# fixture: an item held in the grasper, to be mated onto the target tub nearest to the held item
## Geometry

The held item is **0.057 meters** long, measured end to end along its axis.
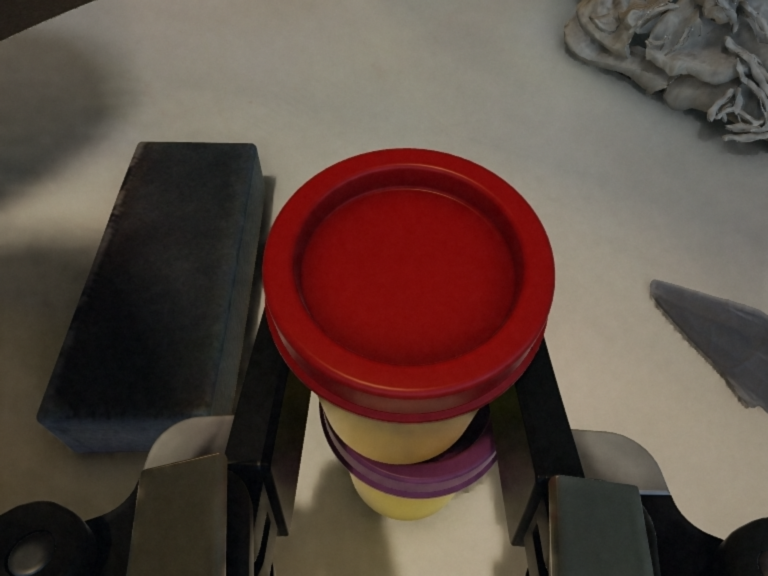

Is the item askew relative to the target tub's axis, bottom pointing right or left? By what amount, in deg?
0°
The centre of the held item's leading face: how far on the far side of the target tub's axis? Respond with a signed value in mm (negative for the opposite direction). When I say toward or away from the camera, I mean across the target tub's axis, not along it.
-3.2
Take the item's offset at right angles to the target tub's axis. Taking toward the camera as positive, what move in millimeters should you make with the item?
-3.2 mm
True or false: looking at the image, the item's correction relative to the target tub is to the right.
True
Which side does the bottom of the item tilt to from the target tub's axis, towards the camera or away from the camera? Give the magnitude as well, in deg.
away, 7°
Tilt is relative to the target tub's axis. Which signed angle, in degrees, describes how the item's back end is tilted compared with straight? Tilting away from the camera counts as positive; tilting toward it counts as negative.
-7°
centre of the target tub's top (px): (417, 384)
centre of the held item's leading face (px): (398, 386)
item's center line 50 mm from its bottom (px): (406, 278)
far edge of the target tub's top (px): (427, 305)
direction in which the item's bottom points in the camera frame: [0.00, 0.49, 0.87]
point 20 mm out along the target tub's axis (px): (424, 341)
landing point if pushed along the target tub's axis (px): (398, 393)
